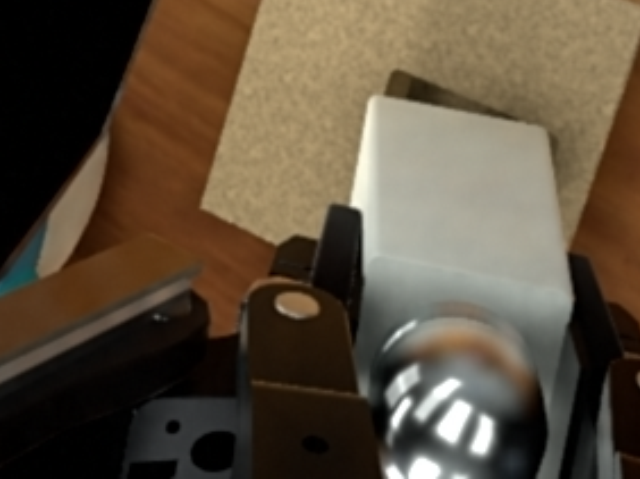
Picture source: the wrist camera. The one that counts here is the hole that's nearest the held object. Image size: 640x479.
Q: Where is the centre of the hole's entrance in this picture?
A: (447, 182)
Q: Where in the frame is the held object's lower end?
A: (443, 195)
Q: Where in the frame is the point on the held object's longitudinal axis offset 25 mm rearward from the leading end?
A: (446, 253)
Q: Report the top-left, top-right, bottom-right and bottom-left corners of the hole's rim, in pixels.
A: (392, 66), (561, 136), (505, 303), (342, 225)
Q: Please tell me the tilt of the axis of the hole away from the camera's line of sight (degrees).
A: 24.1
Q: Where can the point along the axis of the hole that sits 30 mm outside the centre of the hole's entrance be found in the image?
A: (407, 238)
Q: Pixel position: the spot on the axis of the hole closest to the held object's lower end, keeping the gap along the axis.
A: (432, 203)
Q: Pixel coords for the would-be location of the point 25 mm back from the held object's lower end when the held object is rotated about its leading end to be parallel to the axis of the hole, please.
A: (406, 244)
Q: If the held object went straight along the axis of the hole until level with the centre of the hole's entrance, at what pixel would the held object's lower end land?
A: (457, 174)
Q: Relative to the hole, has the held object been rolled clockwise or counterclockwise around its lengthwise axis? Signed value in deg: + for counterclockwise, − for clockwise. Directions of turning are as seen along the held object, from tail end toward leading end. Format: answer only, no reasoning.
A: 7.3
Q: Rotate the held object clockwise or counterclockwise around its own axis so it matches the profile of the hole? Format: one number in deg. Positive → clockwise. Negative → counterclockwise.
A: 7.3
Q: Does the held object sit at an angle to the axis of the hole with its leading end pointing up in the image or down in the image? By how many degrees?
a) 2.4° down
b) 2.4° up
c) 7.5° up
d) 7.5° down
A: b
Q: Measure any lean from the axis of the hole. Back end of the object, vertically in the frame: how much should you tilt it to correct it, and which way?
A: 2.4°, up
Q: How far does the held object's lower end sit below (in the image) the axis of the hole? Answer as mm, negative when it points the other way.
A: -2.1
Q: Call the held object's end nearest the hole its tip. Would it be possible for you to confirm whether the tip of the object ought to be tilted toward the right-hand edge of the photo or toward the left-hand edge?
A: It ought to be tilted toward the right-hand edge.
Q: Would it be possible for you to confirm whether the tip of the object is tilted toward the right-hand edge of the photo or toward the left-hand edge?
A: It is tilted toward the left-hand edge.
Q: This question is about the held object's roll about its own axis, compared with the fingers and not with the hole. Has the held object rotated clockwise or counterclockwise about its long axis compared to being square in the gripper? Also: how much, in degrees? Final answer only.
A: 0.7° counterclockwise
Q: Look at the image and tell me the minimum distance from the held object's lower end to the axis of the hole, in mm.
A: 3.0
